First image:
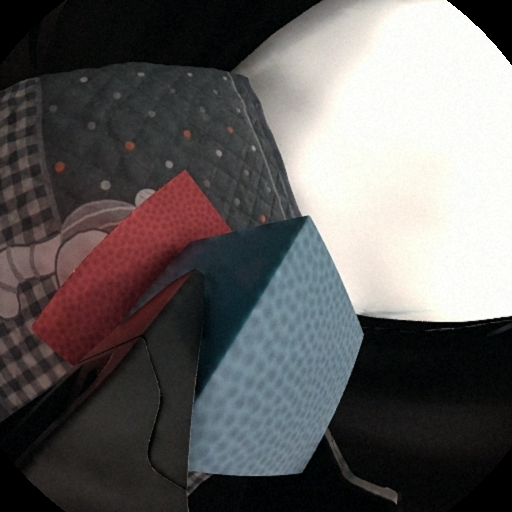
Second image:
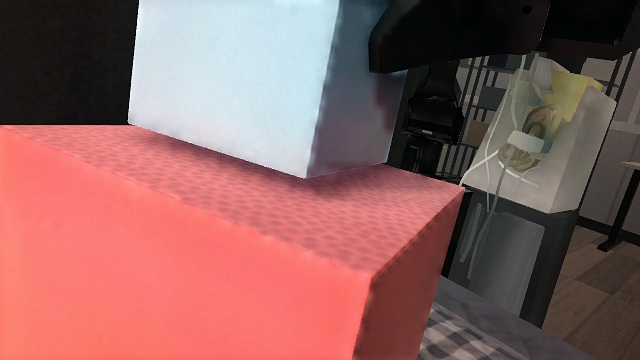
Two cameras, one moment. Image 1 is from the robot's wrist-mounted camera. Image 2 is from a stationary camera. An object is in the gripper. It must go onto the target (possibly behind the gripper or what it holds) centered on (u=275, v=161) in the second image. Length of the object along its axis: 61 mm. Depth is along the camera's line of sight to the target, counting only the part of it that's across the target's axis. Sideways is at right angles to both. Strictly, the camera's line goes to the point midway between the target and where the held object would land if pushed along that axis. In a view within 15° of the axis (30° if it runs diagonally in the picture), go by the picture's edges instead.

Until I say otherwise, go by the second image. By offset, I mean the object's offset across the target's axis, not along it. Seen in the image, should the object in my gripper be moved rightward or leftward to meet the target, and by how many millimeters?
Rightward, 2.2 mm
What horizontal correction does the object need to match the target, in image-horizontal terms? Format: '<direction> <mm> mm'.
right 2.2 mm
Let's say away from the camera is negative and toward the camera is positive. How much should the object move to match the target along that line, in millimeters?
+7.6 mm
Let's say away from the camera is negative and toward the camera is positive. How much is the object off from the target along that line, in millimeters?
-7.6 mm
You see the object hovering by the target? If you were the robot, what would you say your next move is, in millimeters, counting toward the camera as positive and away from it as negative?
+7.6 mm
